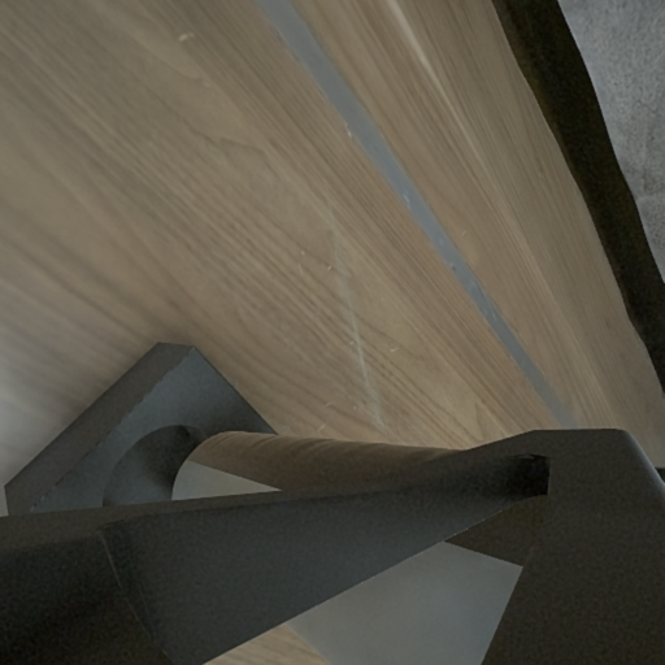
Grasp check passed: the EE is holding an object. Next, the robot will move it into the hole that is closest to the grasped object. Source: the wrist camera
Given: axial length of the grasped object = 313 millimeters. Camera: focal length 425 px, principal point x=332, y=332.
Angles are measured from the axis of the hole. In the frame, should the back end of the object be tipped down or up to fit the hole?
down

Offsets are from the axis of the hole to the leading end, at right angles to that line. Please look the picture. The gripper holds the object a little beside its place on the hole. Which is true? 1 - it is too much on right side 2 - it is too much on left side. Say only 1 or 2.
1

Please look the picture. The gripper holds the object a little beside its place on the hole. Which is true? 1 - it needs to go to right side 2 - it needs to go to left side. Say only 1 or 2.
2

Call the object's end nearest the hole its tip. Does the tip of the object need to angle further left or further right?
Further left
